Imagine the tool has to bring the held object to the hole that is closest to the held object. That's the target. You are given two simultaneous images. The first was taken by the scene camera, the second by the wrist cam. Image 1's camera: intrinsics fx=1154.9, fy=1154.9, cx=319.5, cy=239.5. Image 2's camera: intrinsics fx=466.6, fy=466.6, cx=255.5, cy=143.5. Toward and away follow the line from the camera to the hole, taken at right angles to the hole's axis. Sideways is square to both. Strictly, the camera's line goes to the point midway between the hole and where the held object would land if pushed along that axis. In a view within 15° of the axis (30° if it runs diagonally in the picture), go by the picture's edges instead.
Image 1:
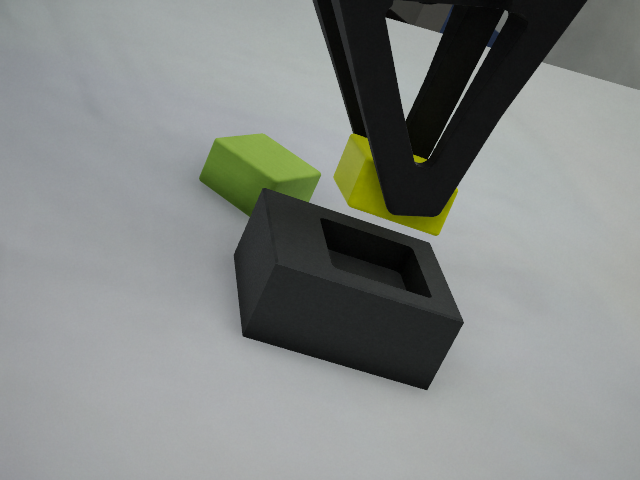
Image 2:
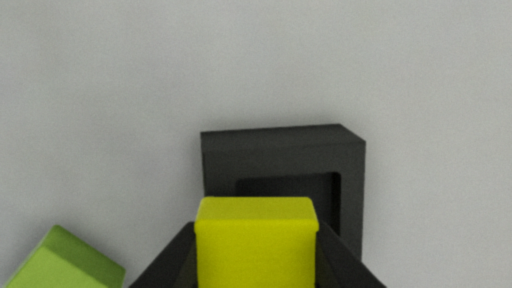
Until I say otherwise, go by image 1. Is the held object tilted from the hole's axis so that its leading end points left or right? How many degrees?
3.0 degrees right
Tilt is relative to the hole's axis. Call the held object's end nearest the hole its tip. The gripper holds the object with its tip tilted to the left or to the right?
The tip is tilted to the right.
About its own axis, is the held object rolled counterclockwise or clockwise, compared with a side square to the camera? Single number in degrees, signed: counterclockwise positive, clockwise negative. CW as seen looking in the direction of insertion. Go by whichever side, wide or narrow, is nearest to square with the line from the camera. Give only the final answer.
17.4
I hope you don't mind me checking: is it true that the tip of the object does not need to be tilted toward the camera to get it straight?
Yes
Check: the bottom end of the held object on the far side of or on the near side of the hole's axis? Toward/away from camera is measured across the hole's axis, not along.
far side
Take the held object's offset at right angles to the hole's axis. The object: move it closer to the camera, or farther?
Closer
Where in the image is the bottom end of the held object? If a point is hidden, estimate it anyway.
(383, 207)
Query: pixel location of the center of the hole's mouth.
(374, 256)
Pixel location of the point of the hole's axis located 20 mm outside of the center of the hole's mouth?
(404, 196)
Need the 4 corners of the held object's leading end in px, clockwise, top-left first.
(331, 177), (417, 207), (439, 238), (346, 207)
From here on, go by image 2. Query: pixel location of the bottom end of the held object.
(256, 246)
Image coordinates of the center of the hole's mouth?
(289, 225)
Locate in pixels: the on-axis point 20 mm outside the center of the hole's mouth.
(306, 259)
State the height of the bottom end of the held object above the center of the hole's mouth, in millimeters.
10.8
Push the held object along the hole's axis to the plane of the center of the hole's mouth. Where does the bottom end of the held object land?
(250, 228)
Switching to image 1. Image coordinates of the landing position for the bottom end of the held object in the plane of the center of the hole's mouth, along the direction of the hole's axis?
(368, 238)
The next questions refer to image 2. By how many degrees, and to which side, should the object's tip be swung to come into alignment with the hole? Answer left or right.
7.7 degrees, left
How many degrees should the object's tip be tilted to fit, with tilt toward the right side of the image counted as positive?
-7.7°
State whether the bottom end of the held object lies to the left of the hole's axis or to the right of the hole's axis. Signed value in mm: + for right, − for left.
-10.5
